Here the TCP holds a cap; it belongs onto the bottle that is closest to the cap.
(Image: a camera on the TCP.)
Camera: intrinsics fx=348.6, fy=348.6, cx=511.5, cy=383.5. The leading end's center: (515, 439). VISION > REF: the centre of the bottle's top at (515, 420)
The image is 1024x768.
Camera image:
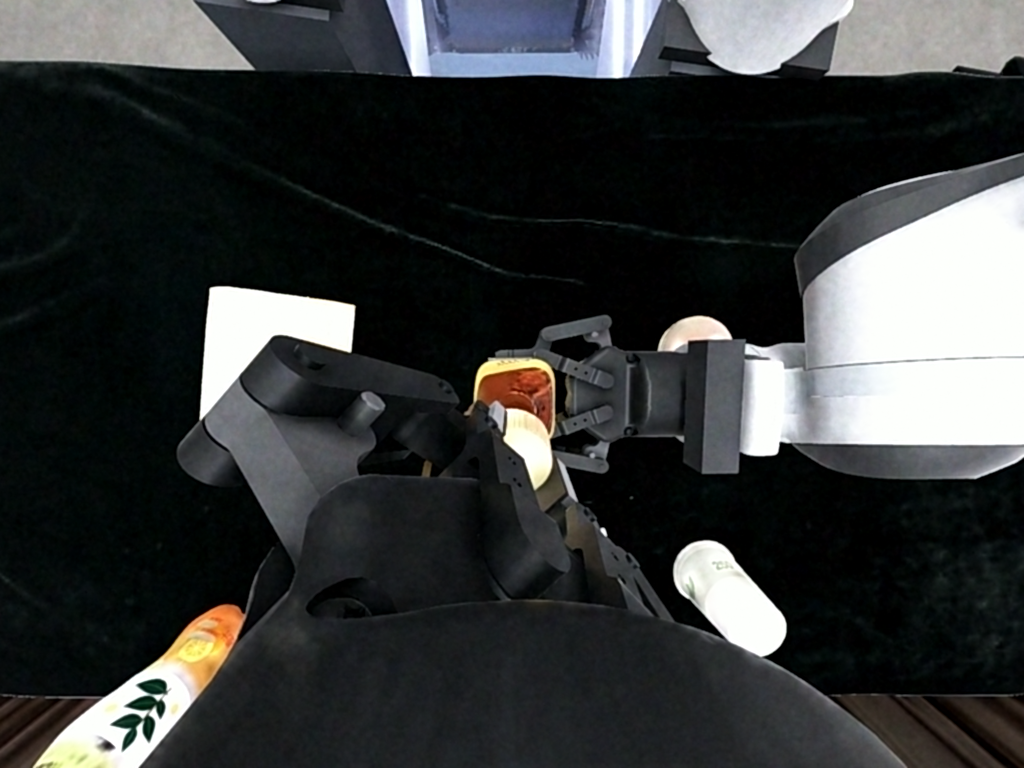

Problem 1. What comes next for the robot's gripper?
Swing the cap's rear end 7 degrees toward the top of the picture, pivoting on its leading end. Shift the cap 4 mm toward the top of the picture. Then push it straight on.

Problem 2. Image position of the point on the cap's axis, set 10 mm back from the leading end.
(515, 447)

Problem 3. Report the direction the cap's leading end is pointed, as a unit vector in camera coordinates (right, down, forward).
[0.02, -0.21, 0.98]

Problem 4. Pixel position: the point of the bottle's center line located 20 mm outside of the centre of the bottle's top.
(516, 428)

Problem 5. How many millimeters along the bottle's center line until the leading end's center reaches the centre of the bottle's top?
Hard to tell when looking along the axis: about 21 to 41 mm. A look from the side would settle it.

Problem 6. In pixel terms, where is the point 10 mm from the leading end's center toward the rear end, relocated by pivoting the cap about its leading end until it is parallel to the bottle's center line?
(516, 445)

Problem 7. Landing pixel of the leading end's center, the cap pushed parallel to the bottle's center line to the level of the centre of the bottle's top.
(514, 427)
